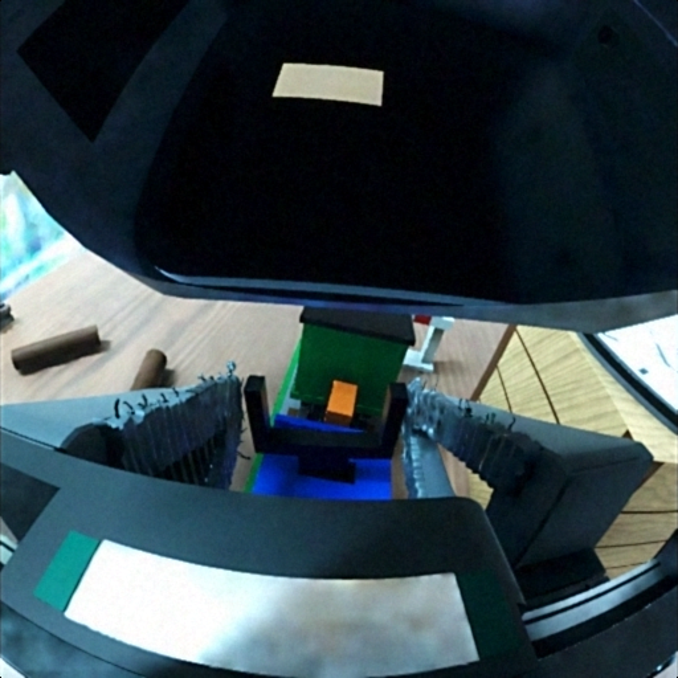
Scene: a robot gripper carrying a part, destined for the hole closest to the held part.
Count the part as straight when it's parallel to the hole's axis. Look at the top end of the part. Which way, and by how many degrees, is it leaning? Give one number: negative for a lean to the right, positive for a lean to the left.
+7.2°
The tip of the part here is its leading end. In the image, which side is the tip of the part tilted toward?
Right
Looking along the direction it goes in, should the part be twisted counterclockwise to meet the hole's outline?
No.
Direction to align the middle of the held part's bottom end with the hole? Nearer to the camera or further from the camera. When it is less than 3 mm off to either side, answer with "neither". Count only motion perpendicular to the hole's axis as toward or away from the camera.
neither
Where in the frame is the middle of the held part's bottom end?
[323, 463]
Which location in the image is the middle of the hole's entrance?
[328, 468]
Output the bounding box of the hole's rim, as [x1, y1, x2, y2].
[300, 454, 353, 482]
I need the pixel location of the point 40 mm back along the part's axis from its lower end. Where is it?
[326, 393]
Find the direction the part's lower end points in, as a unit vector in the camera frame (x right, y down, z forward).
[-0.06, 0.84, 0.55]
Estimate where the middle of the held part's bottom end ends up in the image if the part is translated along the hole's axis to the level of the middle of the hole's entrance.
[321, 468]
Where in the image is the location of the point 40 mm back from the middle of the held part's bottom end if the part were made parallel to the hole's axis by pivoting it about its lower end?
[341, 395]
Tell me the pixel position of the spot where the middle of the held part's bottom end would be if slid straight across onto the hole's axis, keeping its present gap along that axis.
[329, 463]
